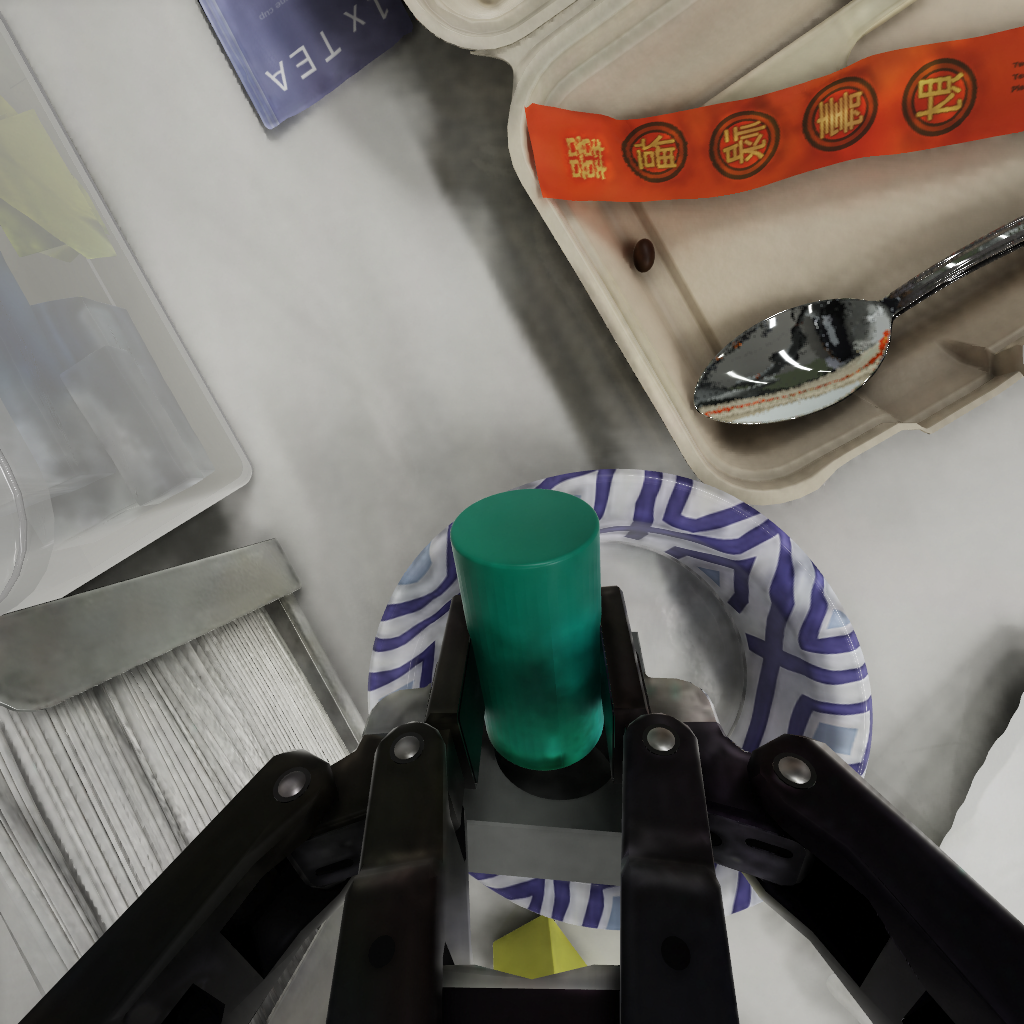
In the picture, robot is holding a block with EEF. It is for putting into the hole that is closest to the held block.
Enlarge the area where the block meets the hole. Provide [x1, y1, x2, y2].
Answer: [270, 400, 820, 950]
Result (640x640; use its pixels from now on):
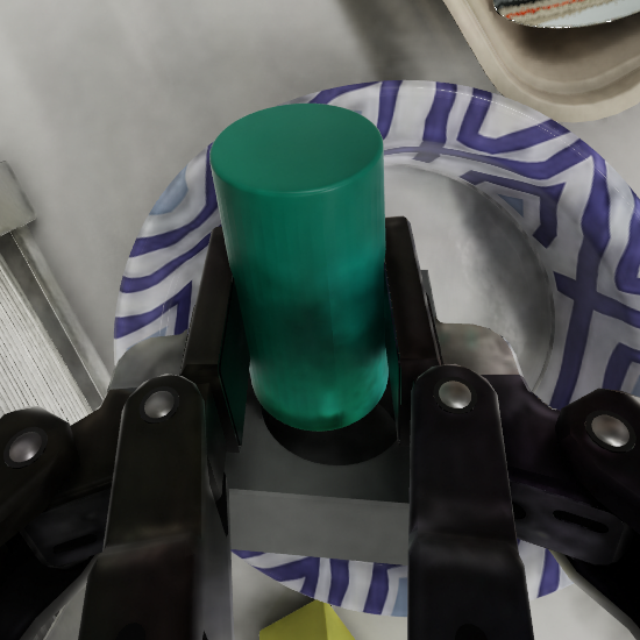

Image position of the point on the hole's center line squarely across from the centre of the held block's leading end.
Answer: (333, 368)

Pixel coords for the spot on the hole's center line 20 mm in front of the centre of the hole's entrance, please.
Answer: (334, 332)

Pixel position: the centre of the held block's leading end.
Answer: (319, 370)

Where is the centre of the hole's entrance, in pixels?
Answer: (333, 400)

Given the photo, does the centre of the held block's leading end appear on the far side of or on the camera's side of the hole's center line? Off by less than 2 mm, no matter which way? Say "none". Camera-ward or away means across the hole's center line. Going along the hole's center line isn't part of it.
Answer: none

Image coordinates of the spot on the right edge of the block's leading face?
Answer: (388, 370)

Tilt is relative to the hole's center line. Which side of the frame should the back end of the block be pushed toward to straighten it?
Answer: Right

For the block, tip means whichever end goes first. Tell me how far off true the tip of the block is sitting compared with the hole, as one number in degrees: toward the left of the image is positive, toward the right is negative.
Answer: -4°

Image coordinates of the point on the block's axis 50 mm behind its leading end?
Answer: (302, 184)

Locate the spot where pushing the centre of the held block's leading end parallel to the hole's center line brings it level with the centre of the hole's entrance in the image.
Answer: (318, 402)

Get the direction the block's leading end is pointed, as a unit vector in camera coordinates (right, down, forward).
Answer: [0.09, 0.86, 0.50]

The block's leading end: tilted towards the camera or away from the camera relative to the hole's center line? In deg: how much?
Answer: away, 6°
